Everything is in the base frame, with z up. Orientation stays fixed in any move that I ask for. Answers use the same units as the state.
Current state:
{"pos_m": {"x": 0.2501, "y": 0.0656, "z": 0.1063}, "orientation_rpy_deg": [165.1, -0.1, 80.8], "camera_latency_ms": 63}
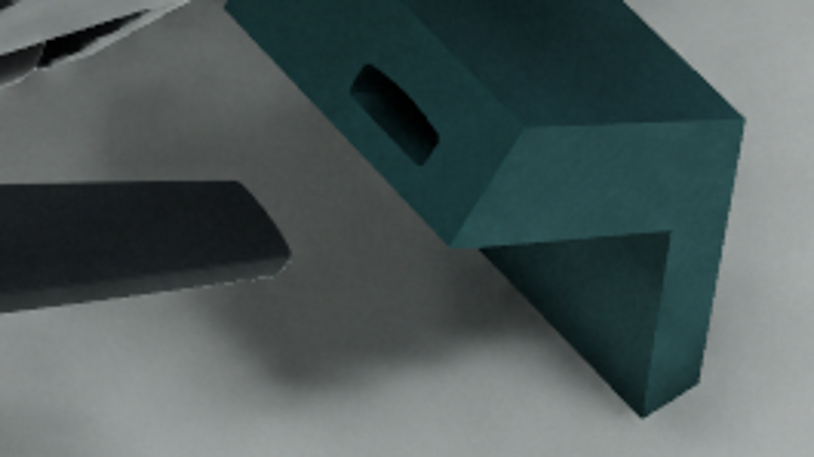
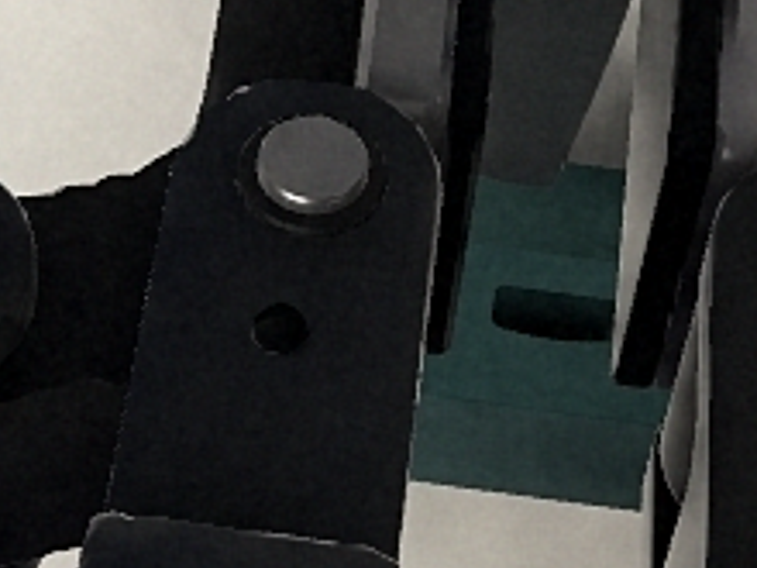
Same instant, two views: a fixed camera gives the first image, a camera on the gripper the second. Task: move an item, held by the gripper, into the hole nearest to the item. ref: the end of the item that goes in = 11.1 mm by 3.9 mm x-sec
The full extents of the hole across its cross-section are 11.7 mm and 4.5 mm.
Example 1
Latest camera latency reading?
63 ms

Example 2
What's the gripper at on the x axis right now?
0.2501 m

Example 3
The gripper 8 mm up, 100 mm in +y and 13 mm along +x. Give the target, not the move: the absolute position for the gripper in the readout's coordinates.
{"x": 0.2631, "y": 0.1656, "z": 0.1143}
